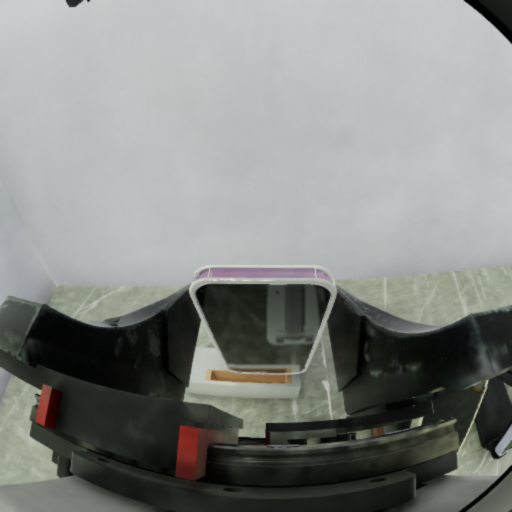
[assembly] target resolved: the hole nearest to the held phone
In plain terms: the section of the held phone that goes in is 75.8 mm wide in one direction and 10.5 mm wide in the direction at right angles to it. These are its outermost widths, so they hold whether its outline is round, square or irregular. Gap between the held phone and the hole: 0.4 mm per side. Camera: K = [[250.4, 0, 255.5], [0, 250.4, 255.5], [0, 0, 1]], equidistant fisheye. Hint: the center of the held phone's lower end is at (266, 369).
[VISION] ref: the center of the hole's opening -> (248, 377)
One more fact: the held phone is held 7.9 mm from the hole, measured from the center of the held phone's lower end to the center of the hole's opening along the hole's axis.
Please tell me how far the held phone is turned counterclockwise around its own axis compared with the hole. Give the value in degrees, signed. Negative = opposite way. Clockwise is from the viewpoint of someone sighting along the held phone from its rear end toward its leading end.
0

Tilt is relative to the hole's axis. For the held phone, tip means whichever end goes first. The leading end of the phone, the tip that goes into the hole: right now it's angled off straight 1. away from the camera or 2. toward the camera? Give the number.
1

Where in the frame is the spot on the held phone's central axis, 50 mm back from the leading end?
(265, 352)

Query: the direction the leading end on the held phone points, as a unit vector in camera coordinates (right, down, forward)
[0.05, 0.68, 0.73]

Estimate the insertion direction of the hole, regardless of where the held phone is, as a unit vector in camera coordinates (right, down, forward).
[0.08, 0.75, 0.65]

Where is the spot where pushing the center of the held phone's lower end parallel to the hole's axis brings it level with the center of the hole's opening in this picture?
(266, 372)

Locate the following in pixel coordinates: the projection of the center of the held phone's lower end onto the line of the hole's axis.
(247, 374)
